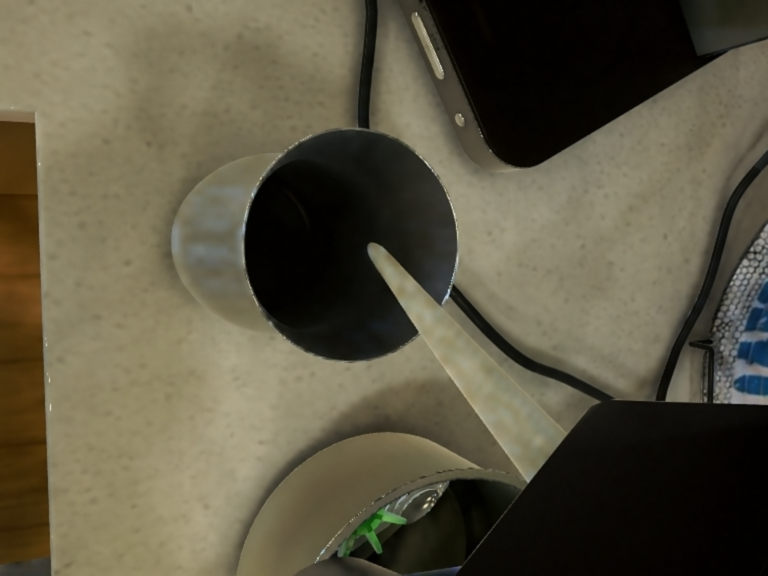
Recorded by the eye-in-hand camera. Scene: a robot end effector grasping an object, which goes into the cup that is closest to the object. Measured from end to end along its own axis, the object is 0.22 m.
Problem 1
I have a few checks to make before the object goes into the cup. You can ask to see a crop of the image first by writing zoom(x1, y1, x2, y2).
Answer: zoom(150, 10, 620, 480)
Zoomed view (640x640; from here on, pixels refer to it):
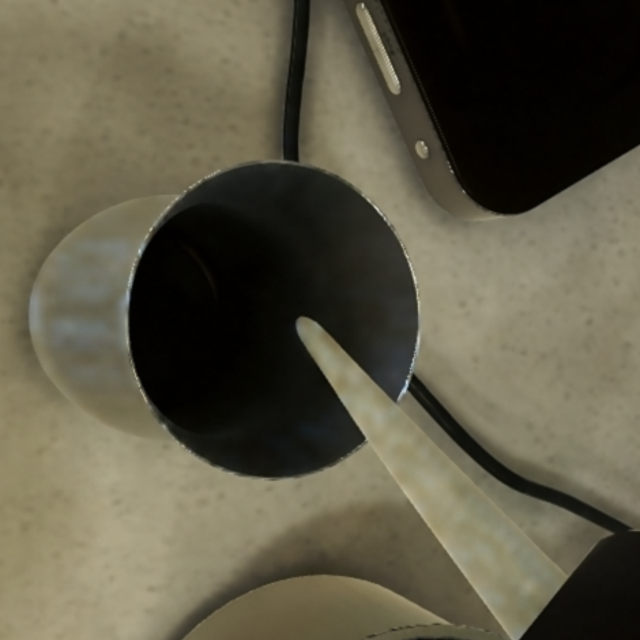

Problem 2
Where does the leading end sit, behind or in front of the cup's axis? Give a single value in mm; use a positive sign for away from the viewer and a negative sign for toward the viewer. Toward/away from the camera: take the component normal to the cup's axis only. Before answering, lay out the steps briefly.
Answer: Leading end at (301, 321), cup at (282, 321)
Gap along the axis ≈ 12.2 mm
Pushed straight in, it lands at (282, 321)
Its miss has a component of 0.7 px toward the viewer
Scale that way ≈ 3.64 px/mm
Offset = 0.7 / 3.64 = 0.2 mm
Answer: -0.2

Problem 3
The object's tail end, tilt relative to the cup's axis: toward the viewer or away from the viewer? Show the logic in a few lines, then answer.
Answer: Leading end at (301, 321)
50 mm back along its center line: (330, 356)
If it were straight, that would be at (402, 324)
The difference has a component of 64.6 px toward the viewer
At about 4.54 px/mm, that's 64.6 / 4.54 = 14.2 mm
Its tail end leans asin(14.2 / 50) = 16° that way, so its leading end points away from the viewer
Answer: toward
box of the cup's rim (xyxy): [128, 163, 418, 475]
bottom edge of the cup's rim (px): (279, 477)
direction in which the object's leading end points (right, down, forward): [-0.13, -0.19, 0.97]
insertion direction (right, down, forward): [-0.42, -0.06, 0.91]
